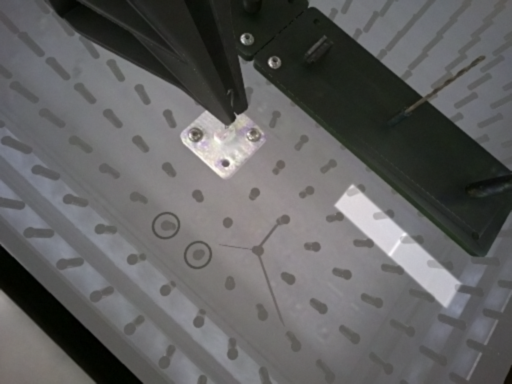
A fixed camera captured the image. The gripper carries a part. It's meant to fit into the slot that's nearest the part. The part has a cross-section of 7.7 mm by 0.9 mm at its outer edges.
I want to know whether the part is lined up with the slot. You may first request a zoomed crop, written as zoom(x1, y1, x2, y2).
zoom(190, 90, 290, 190)
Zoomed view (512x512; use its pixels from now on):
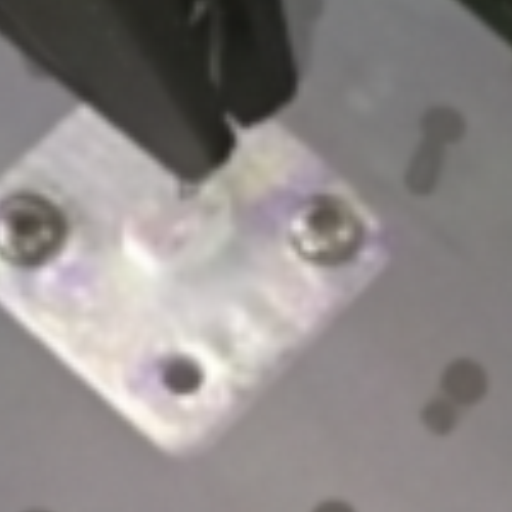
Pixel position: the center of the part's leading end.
(199, 186)
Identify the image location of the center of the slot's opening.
(177, 209)
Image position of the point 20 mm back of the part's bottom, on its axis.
(200, 93)
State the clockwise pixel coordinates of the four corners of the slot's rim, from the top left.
(140, 231), (198, 175), (213, 188), (154, 244)
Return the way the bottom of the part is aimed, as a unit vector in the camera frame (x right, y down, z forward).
[-0.11, 0.19, 0.98]
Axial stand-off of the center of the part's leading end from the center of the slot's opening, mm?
1.9 mm
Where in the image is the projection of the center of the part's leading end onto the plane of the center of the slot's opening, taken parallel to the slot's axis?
(199, 194)
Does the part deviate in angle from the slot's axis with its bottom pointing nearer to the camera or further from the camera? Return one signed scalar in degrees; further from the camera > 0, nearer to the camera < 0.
+1
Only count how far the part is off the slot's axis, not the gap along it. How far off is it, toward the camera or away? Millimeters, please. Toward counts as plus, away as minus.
-2.0 mm
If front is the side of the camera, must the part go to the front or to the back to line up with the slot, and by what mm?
To the front, 2.0 mm.
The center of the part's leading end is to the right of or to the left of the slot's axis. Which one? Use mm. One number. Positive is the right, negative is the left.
+2.6
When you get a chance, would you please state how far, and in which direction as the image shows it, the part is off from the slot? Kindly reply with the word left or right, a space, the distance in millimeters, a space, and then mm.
right 2.6 mm
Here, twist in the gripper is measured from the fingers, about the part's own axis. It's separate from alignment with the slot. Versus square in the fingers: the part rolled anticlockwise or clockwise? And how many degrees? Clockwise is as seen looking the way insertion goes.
6° anticlockwise
